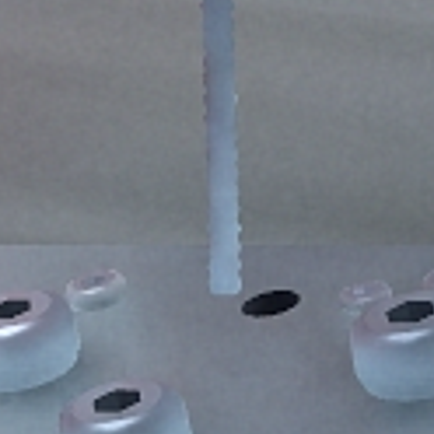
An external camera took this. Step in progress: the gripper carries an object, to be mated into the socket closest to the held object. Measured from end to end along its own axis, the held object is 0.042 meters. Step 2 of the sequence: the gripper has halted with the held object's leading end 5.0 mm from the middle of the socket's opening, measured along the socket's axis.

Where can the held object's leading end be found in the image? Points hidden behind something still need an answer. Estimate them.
(225, 293)

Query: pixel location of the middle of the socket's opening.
(270, 303)

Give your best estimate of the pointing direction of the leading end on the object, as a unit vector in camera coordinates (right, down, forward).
[0.03, 0.99, 0.13]

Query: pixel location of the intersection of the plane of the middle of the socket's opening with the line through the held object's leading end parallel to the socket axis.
(235, 337)

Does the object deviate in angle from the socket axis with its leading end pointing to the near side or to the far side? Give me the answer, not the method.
Near side

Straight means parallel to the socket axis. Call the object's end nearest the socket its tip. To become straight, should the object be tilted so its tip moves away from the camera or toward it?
It should be tilted so its tip moves away from the camera.

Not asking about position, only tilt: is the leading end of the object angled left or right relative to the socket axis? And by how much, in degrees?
11° left

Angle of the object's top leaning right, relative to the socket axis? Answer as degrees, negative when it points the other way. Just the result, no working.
+11

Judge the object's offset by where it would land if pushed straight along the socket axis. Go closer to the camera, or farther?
Farther.

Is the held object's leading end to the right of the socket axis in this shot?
No

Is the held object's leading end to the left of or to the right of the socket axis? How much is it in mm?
4 mm left
